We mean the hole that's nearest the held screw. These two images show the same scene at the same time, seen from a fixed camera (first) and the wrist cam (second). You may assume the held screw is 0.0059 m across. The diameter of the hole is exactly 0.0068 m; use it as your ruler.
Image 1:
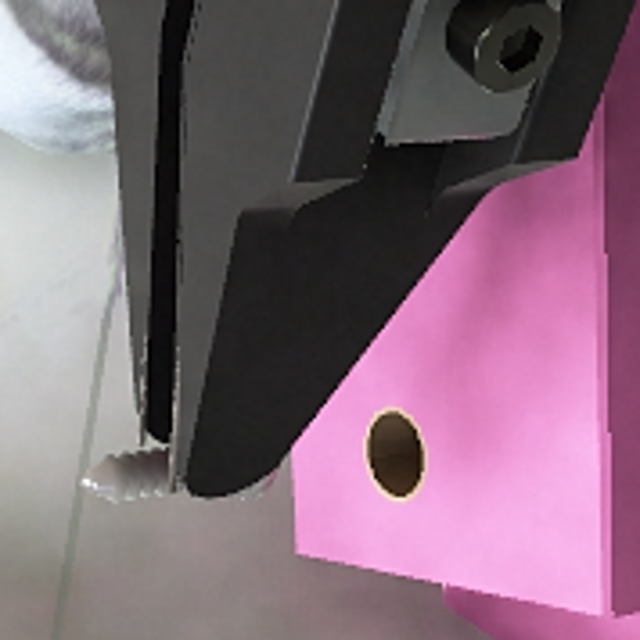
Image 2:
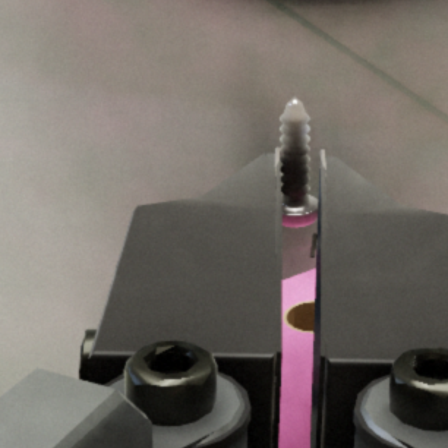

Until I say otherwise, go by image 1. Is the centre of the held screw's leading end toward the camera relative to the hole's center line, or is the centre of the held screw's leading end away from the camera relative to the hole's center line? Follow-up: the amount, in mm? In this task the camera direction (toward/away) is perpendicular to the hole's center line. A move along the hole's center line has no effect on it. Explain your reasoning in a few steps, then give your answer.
Image 1: leading end at (263, 455), hole at (395, 454)
Image 2: leading end at (295, 220), hole at (313, 316)
Let g be the gap along the axis, d the offset away from image 1's camera, and s the offset downward in image 1
s ≈ -1.5 mm
In image 1 it looks 9.4 mm out along the axis: 0.78 g + 0.63 d = 9.4
In image 2 it looks -2.0 mm across the axis (right is positive): 0.71 d - 0.71 s = -2.0
Solving: g = 15.5 mm, d = -4.3 mm
So: 4.3 mm toward
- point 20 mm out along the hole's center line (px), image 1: (185, 488)
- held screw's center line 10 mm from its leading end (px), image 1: (147, 473)
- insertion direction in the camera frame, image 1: [0.85, -0.14, 0.51]
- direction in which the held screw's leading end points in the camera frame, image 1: [0.85, -0.14, 0.50]
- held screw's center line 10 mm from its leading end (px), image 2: (295, 141)
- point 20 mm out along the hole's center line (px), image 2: (312, 171)
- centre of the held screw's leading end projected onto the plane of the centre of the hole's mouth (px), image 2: (297, 334)
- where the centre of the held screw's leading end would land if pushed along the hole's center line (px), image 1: (427, 430)
